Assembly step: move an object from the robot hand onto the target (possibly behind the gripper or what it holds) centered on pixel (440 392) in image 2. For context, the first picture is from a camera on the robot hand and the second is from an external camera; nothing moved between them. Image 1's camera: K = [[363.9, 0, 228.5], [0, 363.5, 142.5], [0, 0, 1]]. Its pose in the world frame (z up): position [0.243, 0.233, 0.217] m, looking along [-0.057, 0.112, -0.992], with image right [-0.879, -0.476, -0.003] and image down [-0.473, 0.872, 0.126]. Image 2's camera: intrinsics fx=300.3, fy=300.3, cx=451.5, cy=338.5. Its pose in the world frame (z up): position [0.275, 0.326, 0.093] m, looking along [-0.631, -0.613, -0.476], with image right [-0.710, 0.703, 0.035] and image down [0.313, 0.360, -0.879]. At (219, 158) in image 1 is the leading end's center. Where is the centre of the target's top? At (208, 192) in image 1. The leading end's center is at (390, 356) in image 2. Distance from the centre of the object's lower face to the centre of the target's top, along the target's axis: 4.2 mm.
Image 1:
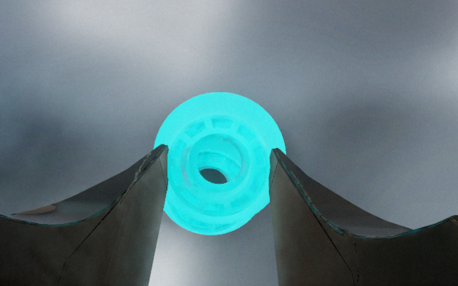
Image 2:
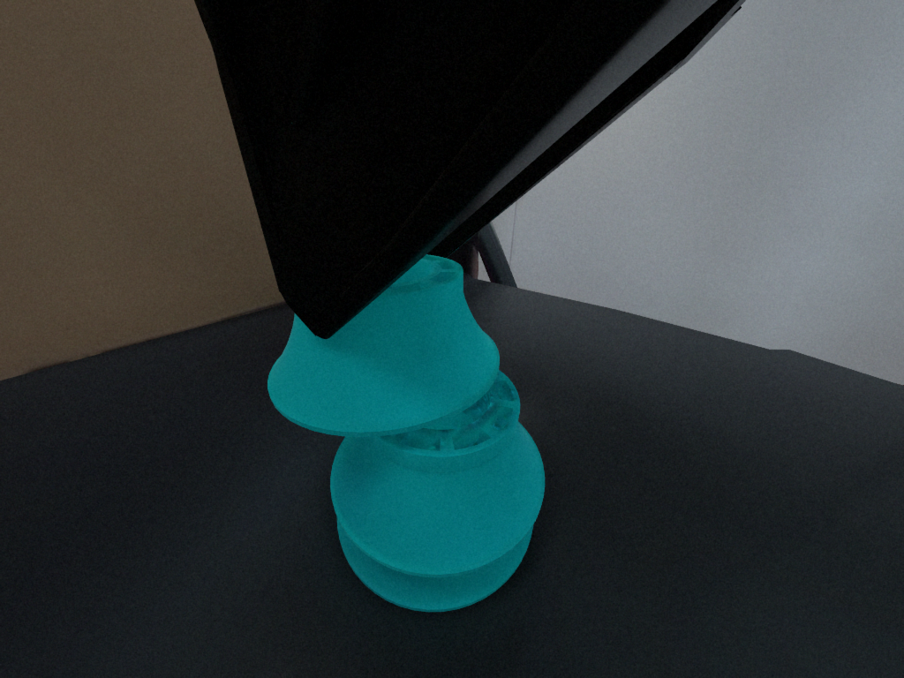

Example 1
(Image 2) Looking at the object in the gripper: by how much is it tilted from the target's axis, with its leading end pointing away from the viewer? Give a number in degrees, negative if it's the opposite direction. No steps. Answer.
-1
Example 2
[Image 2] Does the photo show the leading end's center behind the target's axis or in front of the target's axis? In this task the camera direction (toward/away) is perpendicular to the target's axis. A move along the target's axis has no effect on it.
Behind
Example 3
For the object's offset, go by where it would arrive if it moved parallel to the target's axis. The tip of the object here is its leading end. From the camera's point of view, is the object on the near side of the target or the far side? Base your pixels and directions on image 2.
The far side.
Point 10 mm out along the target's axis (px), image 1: (206, 198)
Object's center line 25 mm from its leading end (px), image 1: (218, 166)
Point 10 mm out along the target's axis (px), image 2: (441, 361)
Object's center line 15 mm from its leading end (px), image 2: (385, 308)
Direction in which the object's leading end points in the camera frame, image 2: [0.01, 0.89, 0.46]
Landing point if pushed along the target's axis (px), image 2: (391, 368)
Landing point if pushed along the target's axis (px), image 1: (219, 157)
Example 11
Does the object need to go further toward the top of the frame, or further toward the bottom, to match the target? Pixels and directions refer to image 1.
Further toward the bottom
